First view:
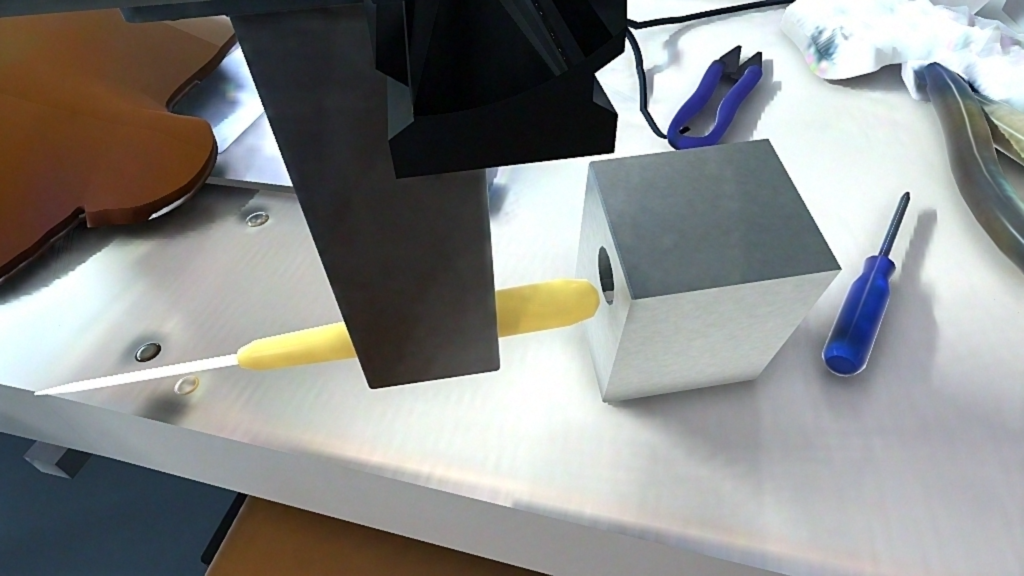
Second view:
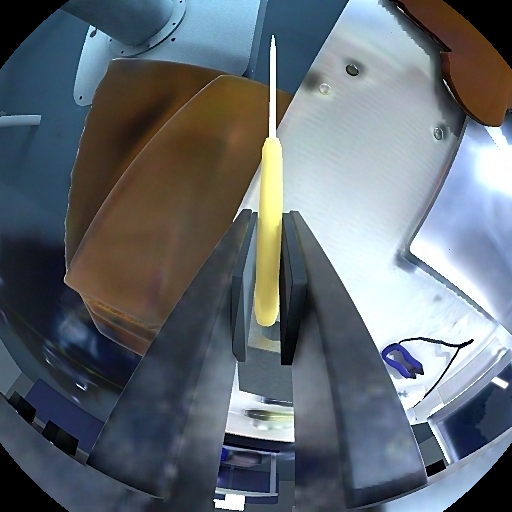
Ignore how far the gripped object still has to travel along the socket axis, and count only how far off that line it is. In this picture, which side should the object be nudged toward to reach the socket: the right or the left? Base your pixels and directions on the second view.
It should be nudged toward the right.

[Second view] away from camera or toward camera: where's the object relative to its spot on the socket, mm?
away from camera, 1.3 mm

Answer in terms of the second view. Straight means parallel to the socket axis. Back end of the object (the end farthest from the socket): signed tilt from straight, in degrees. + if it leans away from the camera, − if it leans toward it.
1.6°
